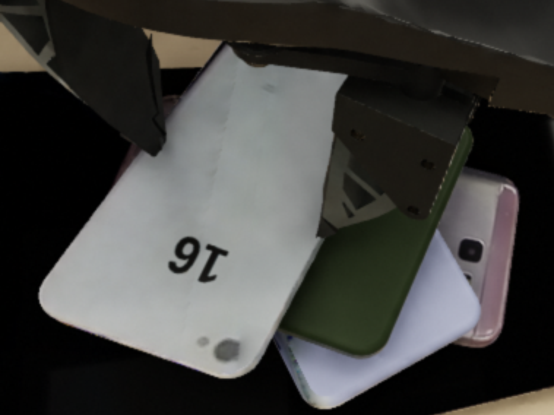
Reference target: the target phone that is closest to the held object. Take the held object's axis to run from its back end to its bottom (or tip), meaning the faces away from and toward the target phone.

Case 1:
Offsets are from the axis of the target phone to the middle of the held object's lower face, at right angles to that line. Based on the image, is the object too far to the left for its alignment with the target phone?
Yes
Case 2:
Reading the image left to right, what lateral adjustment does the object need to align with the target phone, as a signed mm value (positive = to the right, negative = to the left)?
+30.4 mm
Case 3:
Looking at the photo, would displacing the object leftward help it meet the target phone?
No
